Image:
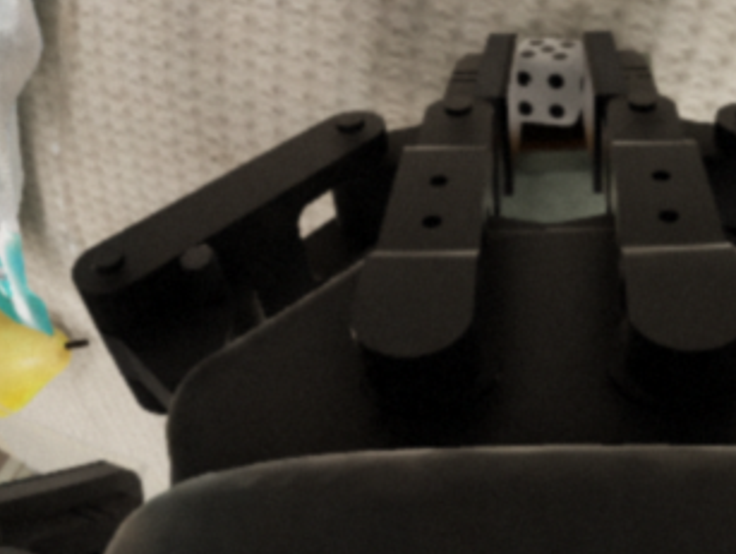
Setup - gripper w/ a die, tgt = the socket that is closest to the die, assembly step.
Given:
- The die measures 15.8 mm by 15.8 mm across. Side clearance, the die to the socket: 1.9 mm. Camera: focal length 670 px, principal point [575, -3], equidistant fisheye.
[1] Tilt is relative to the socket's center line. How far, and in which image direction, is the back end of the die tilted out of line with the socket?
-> 4° to the right
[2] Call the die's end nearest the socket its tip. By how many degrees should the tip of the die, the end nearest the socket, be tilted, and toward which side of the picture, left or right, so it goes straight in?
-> 4° to the right
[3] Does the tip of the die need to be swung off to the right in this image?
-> Yes.
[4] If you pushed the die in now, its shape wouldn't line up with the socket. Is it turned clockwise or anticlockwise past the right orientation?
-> It's turned clockwise past it.
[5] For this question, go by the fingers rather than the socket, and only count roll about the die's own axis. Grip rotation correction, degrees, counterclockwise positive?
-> +14°
